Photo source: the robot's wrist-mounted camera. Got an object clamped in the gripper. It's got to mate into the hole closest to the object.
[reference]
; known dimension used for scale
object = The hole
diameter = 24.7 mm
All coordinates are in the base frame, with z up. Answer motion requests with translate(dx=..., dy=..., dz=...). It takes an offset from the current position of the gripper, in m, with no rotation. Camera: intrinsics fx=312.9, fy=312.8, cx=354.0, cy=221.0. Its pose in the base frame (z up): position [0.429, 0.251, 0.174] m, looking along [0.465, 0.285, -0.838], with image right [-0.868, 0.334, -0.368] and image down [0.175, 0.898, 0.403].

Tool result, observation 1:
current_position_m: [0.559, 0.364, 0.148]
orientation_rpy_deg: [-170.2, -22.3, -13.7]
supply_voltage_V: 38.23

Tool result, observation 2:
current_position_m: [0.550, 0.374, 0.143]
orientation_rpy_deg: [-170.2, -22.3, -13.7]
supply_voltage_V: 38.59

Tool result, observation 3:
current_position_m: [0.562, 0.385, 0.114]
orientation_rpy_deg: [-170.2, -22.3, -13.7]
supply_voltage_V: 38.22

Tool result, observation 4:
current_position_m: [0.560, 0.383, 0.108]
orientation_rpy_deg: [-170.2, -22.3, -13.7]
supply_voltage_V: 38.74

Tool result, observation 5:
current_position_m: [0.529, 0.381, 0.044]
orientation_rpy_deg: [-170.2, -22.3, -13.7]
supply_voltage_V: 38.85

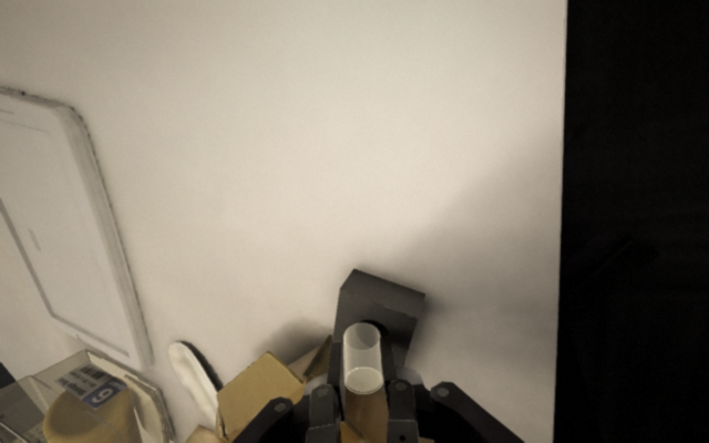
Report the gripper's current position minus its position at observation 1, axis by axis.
[-0.030, 0.017, -0.104]

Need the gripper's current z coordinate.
0.044

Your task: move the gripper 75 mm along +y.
translate(dx=0.000, dy=0.075, dz=0.000)

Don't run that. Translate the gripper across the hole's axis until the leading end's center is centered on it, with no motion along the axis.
translate(dx=-0.004, dy=0.004, dz=0.000)
